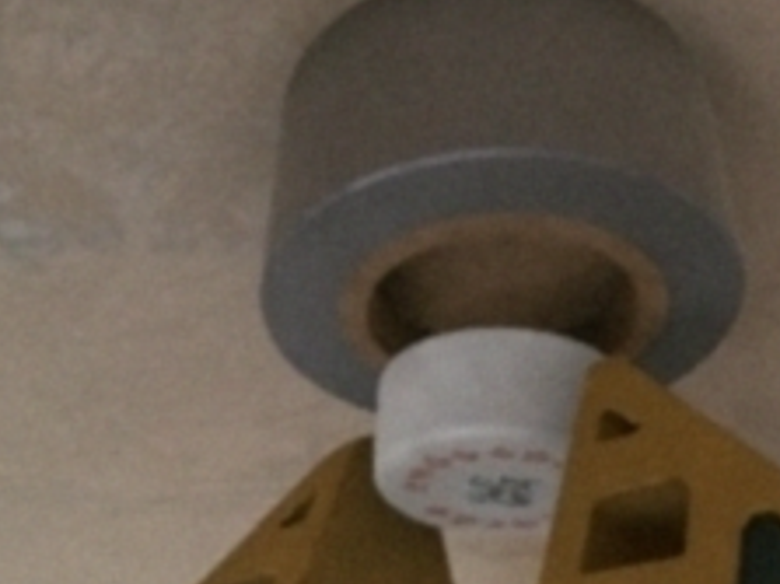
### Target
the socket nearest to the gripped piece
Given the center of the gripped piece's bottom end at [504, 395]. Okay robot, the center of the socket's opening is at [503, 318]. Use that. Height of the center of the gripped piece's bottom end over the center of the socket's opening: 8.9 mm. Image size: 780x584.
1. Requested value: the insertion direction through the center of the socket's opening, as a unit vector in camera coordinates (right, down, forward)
[-0.07, -0.85, 0.52]

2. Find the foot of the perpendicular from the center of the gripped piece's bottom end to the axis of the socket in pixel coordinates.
[506, 379]

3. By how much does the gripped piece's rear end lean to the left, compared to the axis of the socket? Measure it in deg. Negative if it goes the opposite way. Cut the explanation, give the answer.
4

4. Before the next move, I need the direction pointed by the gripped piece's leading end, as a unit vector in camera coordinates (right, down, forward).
[0.00, -0.85, 0.52]

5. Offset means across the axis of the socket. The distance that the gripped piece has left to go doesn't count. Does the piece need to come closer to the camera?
Yes.

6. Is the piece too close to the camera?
No.

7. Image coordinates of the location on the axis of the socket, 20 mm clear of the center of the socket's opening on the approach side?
[511, 464]

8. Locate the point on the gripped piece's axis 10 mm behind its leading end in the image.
[501, 469]

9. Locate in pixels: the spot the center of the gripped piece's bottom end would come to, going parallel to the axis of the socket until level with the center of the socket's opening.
[501, 334]
